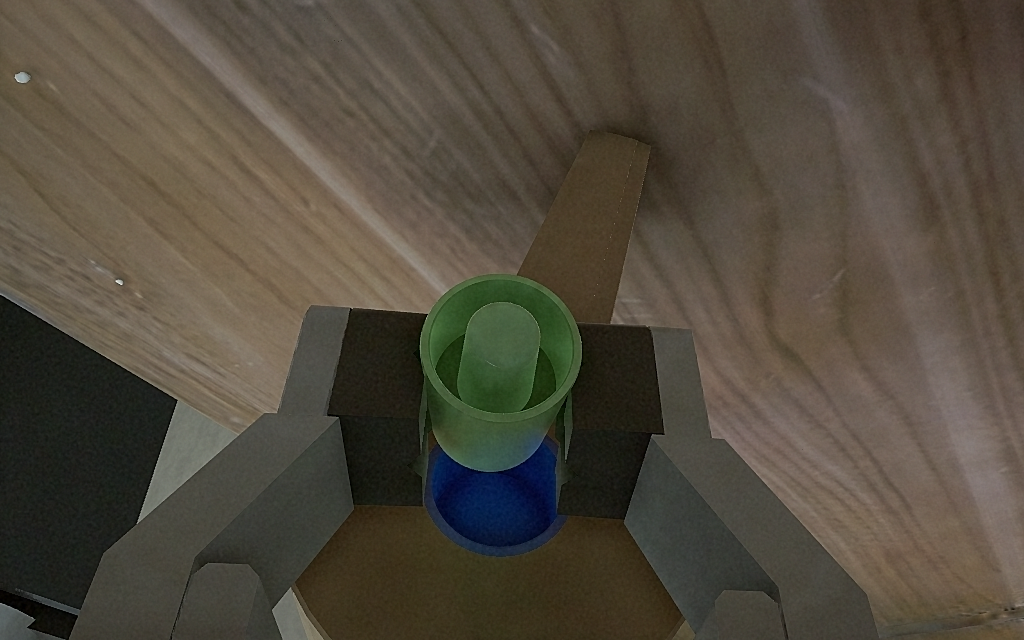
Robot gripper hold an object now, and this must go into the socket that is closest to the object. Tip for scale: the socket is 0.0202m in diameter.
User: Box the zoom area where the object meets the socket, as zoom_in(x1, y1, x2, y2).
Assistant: zoom_in(250, 100, 700, 550)
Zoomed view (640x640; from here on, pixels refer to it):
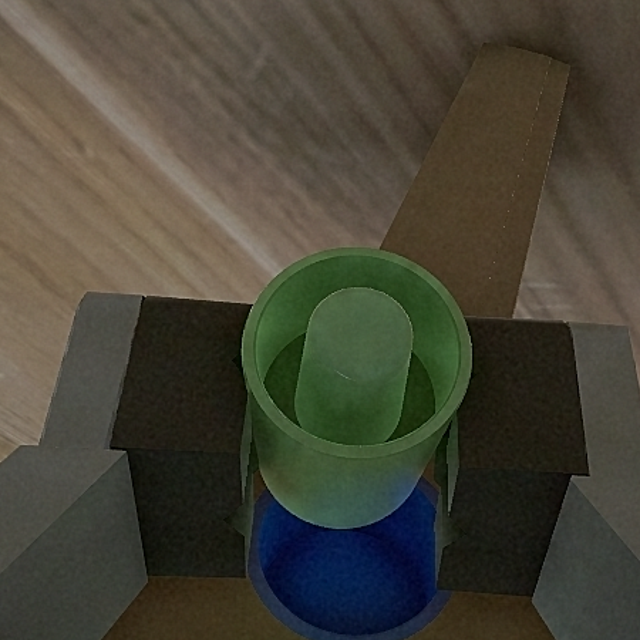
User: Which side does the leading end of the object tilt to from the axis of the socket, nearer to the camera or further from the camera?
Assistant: Further
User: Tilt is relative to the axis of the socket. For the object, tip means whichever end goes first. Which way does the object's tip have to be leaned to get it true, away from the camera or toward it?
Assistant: Toward
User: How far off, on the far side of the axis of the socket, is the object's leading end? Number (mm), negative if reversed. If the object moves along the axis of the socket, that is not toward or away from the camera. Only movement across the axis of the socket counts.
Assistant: +0.1
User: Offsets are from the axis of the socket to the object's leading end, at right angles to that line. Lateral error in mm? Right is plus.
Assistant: -2.8 mm
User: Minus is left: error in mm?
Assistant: -2.8 mm
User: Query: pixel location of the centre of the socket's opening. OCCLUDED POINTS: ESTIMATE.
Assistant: [353, 544]
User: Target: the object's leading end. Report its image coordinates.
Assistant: [340, 446]
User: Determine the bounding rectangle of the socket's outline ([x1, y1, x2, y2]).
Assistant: [258, 462, 447, 635]
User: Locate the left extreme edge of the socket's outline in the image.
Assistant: [260, 529]
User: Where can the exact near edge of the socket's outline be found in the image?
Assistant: [339, 634]
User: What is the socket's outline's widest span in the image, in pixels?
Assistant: 190 px
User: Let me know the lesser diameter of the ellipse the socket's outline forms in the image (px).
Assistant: 171 px
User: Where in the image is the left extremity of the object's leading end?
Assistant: [257, 432]
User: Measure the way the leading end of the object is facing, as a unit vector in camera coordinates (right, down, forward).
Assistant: [-0.08, 0.42, 0.91]
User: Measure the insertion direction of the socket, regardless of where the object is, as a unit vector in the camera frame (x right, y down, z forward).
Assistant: [-0.10, 0.62, 0.78]
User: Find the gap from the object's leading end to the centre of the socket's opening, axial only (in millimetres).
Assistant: 18.8 mm
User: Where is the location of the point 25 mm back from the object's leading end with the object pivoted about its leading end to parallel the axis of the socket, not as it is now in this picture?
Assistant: [365, 276]
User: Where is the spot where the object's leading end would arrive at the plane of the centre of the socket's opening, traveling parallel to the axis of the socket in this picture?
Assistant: [327, 539]
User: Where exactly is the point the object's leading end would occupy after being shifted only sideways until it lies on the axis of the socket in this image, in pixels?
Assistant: [370, 452]
